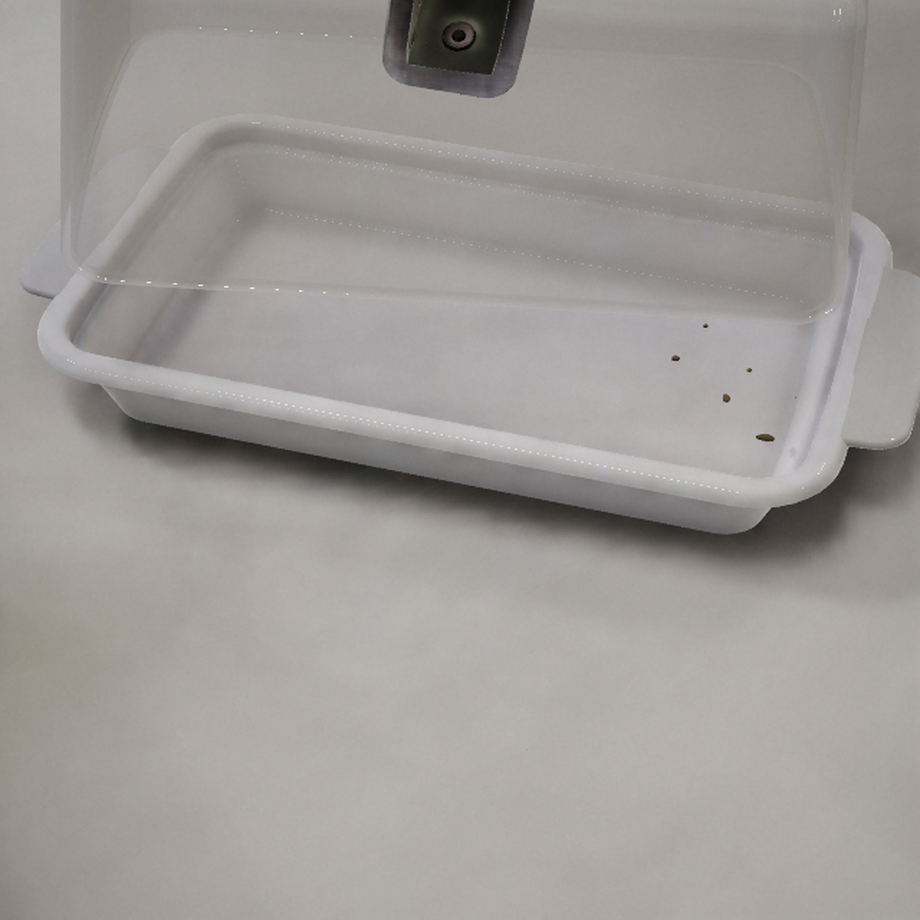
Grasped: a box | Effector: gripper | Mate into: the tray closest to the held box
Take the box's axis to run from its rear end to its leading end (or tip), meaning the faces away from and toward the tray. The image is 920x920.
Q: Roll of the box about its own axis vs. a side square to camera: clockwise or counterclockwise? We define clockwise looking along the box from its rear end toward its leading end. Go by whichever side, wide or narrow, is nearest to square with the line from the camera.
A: clockwise

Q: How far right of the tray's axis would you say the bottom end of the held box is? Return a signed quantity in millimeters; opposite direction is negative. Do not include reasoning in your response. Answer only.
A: -3.0

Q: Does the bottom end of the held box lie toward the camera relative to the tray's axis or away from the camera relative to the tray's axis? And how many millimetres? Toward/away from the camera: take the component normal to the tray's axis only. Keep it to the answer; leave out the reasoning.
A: away, 3.3 mm

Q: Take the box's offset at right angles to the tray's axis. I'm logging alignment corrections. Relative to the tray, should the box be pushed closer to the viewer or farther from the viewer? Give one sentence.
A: It should be pushed closer to the viewer.

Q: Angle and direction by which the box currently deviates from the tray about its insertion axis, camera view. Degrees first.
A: 14° counterclockwise

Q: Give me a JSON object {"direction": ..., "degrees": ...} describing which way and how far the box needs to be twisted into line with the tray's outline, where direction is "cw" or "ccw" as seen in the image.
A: {"direction": "cw", "degrees": 14}

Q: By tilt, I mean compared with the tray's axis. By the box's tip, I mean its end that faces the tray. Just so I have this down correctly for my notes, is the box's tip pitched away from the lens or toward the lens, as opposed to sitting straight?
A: Away

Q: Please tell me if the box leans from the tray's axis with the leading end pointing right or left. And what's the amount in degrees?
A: left, 2°

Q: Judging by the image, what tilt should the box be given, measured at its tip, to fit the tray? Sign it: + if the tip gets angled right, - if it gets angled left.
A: 2°

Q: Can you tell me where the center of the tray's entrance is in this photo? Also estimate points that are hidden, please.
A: [475, 279]

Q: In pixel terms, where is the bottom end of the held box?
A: [461, 165]

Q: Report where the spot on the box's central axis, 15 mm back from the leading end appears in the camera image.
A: [463, 100]

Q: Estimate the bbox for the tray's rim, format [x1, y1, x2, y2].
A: [39, 114, 879, 487]

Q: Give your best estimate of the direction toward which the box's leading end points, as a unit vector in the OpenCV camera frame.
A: [-0.03, 0.72, 0.69]

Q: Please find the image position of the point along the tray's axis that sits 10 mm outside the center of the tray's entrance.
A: [475, 238]

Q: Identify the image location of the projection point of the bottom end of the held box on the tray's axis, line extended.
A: [476, 174]

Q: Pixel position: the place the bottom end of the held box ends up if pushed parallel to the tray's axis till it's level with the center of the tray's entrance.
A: [460, 270]
